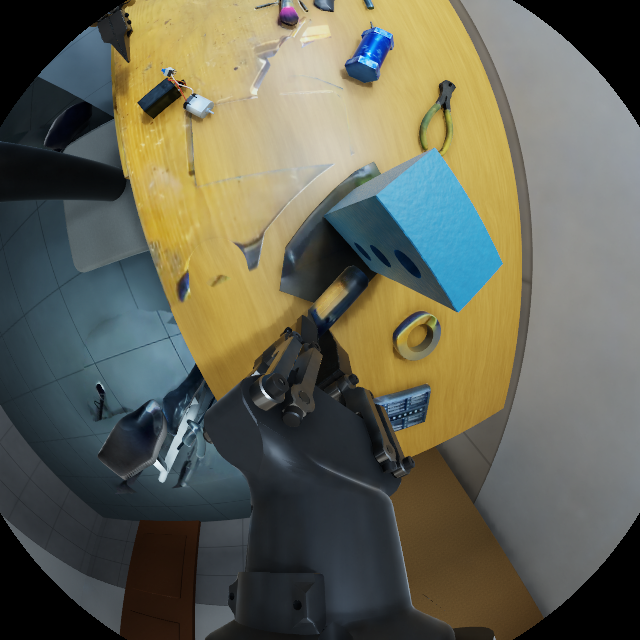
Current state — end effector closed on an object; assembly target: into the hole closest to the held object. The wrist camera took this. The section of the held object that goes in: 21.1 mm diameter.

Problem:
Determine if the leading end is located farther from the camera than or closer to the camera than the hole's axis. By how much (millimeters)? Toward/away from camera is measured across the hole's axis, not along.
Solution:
Hard to tell from this view: somewhere between 14.0 mm closer and 2.0 mm farther. I'd look again from closer, or from another side.

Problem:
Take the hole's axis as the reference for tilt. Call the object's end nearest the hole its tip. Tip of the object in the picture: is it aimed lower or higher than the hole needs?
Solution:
higher

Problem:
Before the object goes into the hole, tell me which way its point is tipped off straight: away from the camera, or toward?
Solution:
Away
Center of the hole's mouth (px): (380, 256)
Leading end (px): (361, 272)
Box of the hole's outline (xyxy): [369, 244, 391, 267]
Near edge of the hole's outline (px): (382, 254)
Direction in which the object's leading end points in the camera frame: [0.68, -0.73, -0.07]
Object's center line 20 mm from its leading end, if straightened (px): (341, 291)
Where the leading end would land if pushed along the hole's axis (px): (380, 255)
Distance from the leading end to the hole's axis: 1.7 mm
